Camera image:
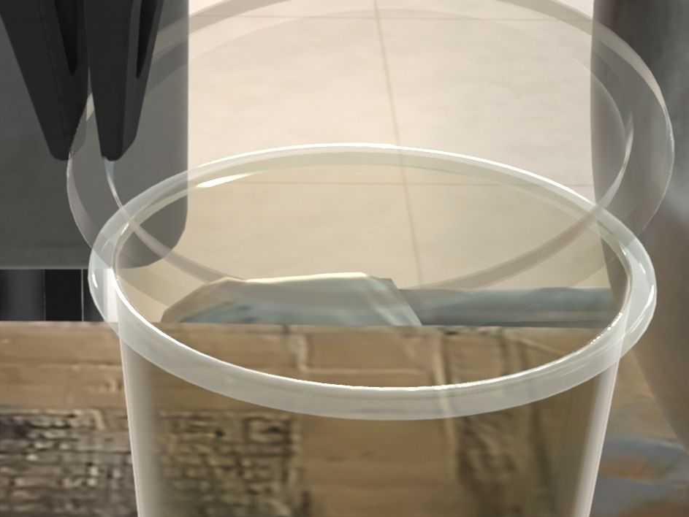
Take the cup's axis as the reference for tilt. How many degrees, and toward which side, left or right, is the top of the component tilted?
5 degrees, left
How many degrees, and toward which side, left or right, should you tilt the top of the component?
5 degrees, right
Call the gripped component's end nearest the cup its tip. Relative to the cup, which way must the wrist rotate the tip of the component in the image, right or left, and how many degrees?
Left, 5 degrees
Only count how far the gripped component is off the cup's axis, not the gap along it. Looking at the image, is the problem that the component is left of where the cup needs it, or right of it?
It's left of it.
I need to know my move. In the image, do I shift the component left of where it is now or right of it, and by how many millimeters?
Right of it, 1.7 mm
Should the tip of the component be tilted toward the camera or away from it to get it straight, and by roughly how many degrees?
Toward the camera, 11°
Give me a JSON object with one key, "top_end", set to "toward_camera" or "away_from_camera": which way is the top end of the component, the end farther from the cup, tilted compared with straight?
{"top_end": "toward_camera"}
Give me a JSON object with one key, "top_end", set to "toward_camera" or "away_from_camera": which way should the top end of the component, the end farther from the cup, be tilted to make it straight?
{"top_end": "away_from_camera"}
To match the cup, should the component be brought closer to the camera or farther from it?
Farther
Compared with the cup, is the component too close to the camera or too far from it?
Too close
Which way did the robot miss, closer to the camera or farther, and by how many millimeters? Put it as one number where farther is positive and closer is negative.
-4.2 mm
